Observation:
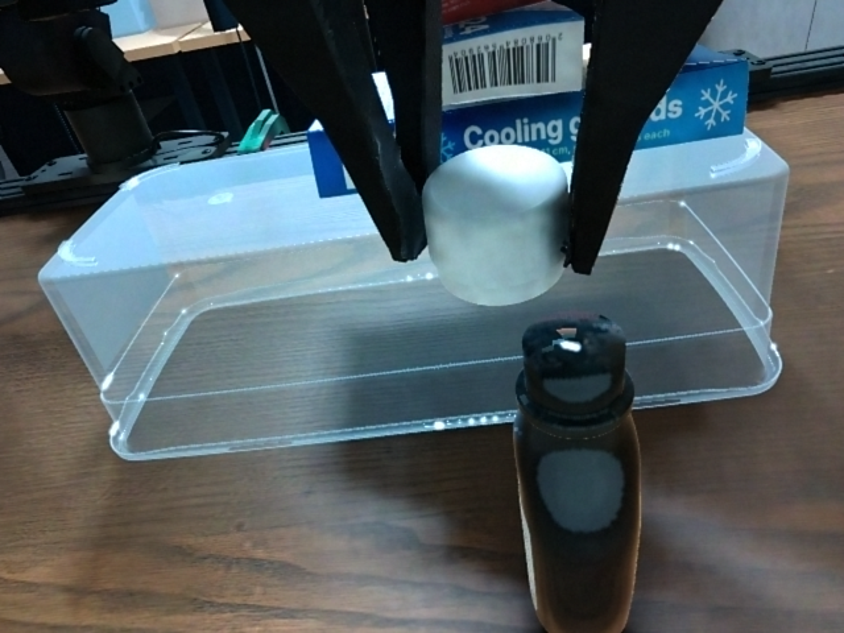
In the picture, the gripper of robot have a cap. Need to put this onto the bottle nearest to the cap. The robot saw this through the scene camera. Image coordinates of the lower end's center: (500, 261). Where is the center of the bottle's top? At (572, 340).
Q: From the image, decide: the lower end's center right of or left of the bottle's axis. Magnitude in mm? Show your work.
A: Lower end at (500, 261), bottle at (572, 340)
Gap along the axis ≈ 22.0 mm
Pushed straight on, it lands at (507, 336)
Its miss has a component of 64.9 px left
Scale that way ≈ 4.2 px/mm
Offset = 64.9 / 4.2 = 15.5 mm
So: left, 15.5 mm

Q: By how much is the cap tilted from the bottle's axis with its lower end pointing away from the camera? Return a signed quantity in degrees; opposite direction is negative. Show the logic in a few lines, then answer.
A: If it were straight, the cap would be seen about 58° from end-on
It's seen about 50° from end-on
Its back end leans 58 - 50 = 8° towards the camera, so its lower end points away from the camera
So: 8

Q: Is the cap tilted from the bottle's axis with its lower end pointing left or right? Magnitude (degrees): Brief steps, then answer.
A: Lower end at (500, 261)
20 mm back along its center line: (492, 185)
If it were straight, that would be at (492, 178)
The difference has a component of 0.7 px right
At about 4.97 px/mm, that's 0.7 / 4.97 = 0.1 mm
Its back end leans asin(0.1 / 20) = 0° that way
So: 0°

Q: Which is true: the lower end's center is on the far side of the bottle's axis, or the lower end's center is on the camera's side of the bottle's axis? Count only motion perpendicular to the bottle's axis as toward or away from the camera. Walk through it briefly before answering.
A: Lower end at (500, 261), bottle at (572, 340)
Gap along the axis ≈ 22.0 mm
Pushed straight on, it lands at (507, 336)
Its miss has a component of 6.5 px away from the camera
Scale that way ≈ 2.63 px/mm
Offset = 6.5 / 2.63 = 2.5 mm
So: far side

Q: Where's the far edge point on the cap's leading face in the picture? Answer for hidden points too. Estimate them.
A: (500, 222)

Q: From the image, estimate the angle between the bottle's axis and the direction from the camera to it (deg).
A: 50°

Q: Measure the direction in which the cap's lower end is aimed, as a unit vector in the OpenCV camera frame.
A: [0.17, 0.69, 0.70]

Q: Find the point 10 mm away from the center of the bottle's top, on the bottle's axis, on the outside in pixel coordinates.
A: (572, 306)
